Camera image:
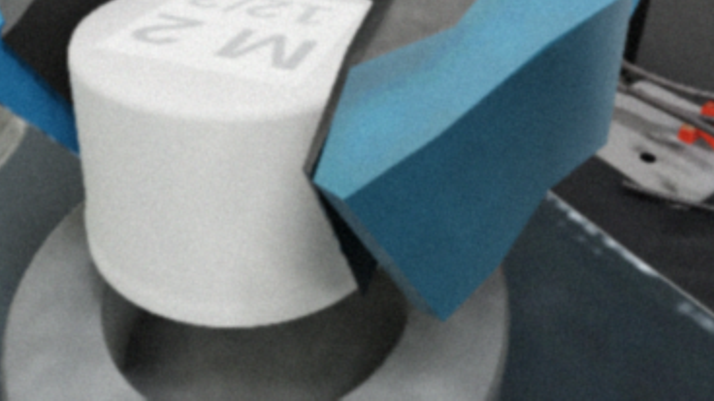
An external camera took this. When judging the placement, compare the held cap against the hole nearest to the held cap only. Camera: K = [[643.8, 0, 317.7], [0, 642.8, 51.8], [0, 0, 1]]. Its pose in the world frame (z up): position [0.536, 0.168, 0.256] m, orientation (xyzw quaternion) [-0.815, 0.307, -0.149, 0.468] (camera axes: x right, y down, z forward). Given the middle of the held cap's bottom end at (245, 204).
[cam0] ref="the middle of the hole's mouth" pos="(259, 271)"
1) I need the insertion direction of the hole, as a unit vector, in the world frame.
[0.00, 0.00, -1.00]
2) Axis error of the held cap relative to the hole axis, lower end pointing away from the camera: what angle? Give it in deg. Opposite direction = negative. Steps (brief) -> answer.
Lower end at (245, 204)
20 mm back along its center line: (242, 76)
If it were straight, that would be at (229, 84)
The difference has a component of 7.0 px away from the camera
At about 4.41 px/mm, that's 7.0 / 4.41 = 1.6 mm
Its tail end leans asin(1.6 / 20) = 5° that way, so its lower end points towards the camera
So: -5
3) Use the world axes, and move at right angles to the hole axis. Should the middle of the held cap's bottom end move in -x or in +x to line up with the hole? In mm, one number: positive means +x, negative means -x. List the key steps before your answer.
Move right ≈ 0.6 mm, along [0.87, -0.48, 0.00]
Move away from the camera ≈ -3.1 mm, along [0.48, 0.87, 0.00]
x: 0.6 × 0.87 + -3.1 × 0.48 = -1.0 mm
So: -1.0
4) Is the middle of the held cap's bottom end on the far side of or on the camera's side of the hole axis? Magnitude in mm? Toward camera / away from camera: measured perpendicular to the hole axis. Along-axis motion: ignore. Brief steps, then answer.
Lower end at (245, 204), hole at (259, 271)
Gap along the axis ≈ 10.1 mm
Pushed straight in, it lands at (252, 255)
Its miss has a component of 16.9 px away from the camera
Scale that way ≈ 5.44 px/mm
Offset = 16.9 / 5.44 = 3.1 mm
So: Far side, 3.1 mm
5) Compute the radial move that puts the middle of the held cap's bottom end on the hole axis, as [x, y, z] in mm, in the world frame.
[-1.0, -3.0, 0.0]
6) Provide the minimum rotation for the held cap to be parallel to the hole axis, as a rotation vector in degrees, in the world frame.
[1, -7, 0]
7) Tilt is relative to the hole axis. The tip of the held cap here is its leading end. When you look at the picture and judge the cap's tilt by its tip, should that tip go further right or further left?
The tip should go further right.
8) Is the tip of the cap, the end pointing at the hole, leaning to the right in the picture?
No
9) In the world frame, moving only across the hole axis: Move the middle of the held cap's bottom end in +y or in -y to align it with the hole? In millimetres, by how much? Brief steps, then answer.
Move right ≈ 0.6 mm, along [0.87, -0.48, 0.00]
Move away from the camera ≈ -3.1 mm, along [0.48, 0.87, 0.00]
y: 0.6 × -0.48 + -3.1 × 0.87 = -3.0 mm
So: -y, 3.0 mm
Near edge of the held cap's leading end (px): (263, 325)
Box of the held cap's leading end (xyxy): [88, 124, 396, 326]
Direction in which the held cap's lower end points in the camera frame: [-0.03, 0.90, 0.43]
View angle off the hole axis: 41°
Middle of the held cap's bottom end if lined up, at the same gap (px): (252, 220)
